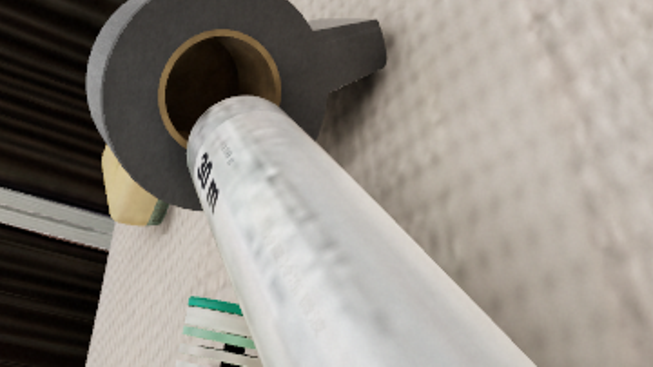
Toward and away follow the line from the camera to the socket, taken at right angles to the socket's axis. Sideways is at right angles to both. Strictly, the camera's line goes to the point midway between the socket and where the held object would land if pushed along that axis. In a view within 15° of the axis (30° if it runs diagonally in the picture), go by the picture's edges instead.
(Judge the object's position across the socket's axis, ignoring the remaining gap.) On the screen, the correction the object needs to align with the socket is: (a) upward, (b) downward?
(a) upward

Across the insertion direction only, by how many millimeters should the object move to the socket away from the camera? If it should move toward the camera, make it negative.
-13 mm

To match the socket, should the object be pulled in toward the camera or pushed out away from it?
Pulled in

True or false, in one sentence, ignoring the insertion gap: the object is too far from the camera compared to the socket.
True, it is too far from the camera.

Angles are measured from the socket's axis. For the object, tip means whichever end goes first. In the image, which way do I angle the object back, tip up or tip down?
Tip down

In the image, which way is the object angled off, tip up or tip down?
Tip up
